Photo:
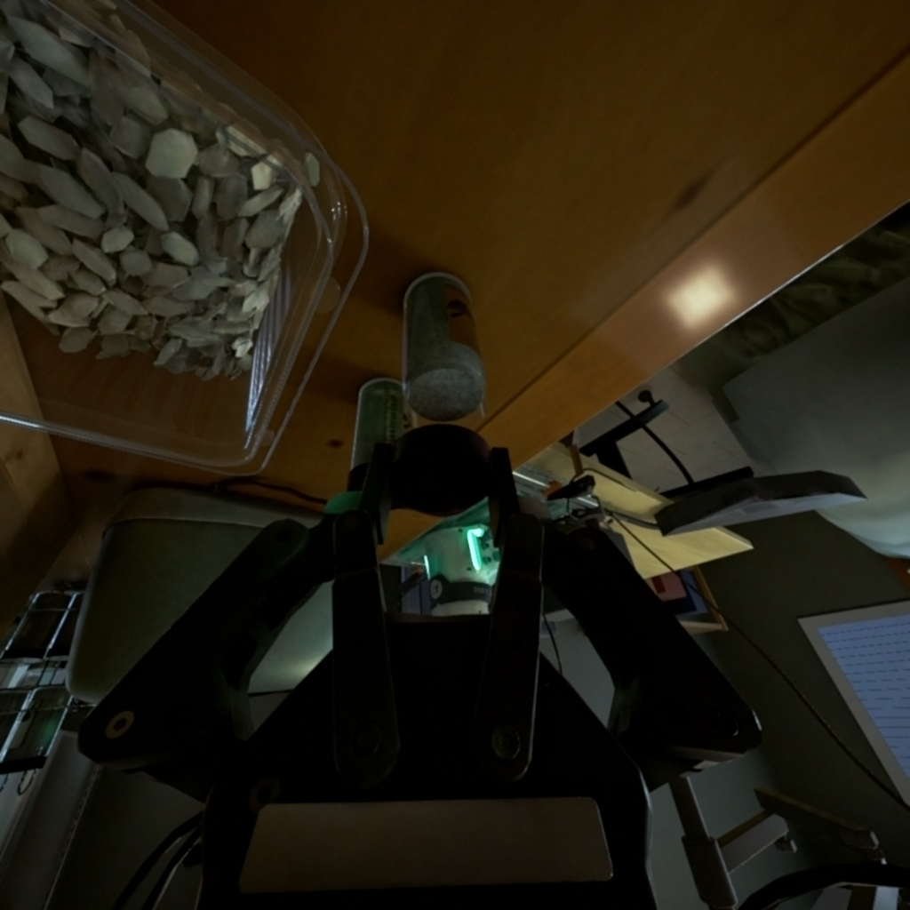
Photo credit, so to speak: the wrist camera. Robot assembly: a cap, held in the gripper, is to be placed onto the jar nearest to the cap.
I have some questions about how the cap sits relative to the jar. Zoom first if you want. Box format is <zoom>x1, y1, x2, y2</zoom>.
<zoom>370, 330, 560, 520</zoom>
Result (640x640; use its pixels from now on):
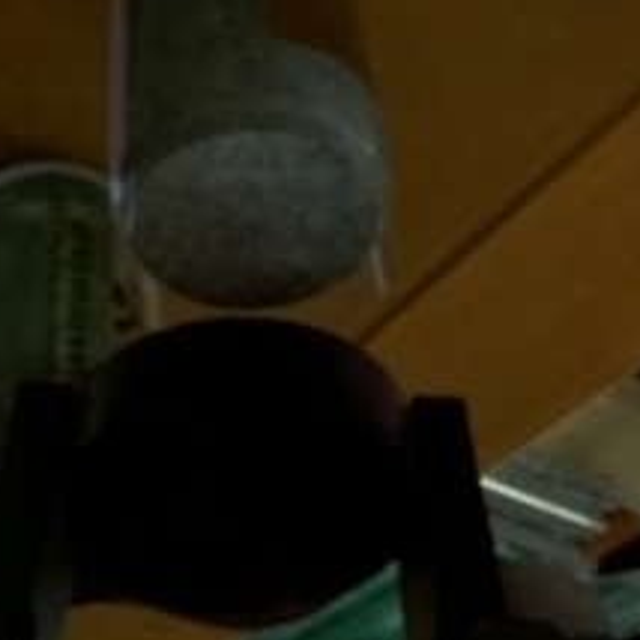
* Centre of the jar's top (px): [254, 228]
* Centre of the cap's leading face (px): [237, 440]
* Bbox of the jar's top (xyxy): [129, 132, 377, 309]
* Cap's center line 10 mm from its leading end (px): [239, 503]
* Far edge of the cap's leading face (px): [245, 540]
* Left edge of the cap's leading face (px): [61, 451]
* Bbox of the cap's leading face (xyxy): [60, 314, 411, 540]
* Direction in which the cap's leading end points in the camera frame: [-0.06, -0.76, 0.65]
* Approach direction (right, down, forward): [-0.07, -0.82, 0.57]
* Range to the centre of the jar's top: 17.2 cm
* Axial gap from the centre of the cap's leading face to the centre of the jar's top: 37 mm
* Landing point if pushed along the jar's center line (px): [224, 230]
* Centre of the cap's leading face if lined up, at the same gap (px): [270, 438]
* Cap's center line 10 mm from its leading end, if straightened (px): [241, 507]
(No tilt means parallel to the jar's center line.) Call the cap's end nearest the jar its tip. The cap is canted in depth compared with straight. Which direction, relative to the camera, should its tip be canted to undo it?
Toward the camera
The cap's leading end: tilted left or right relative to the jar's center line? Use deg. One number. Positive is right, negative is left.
+0.6
